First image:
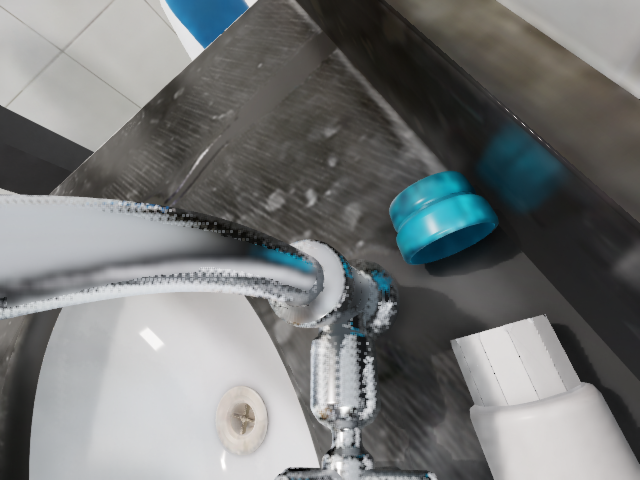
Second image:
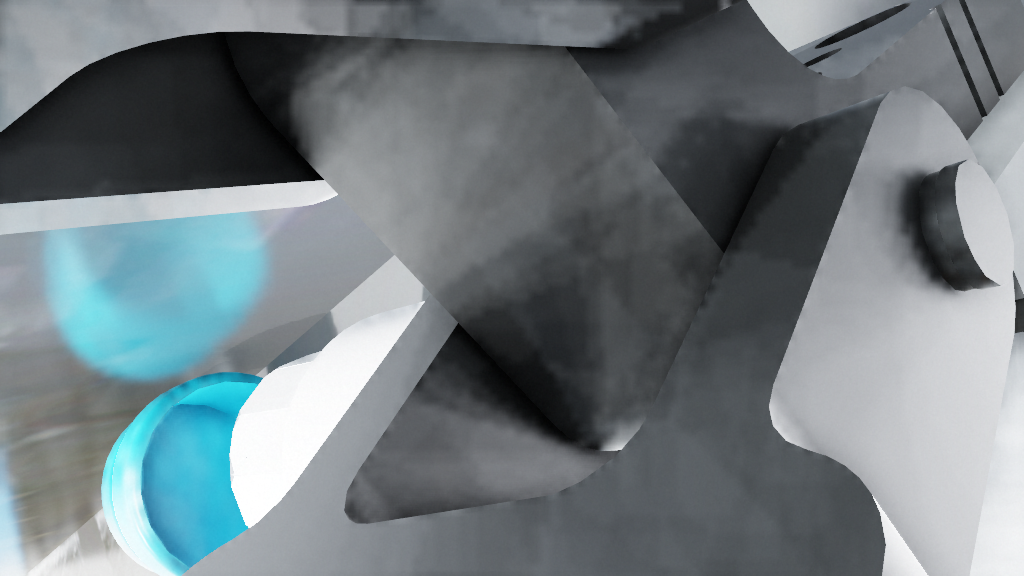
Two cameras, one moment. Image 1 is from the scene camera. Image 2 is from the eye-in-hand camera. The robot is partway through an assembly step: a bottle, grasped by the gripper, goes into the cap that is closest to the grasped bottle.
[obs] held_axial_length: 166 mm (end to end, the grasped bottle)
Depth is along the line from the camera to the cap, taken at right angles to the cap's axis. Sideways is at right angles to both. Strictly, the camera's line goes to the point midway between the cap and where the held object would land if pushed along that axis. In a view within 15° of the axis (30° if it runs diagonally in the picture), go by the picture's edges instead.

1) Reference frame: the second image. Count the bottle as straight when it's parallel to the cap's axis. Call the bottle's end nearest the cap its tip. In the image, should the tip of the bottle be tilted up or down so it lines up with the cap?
down
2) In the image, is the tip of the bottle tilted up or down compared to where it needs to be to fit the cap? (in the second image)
up
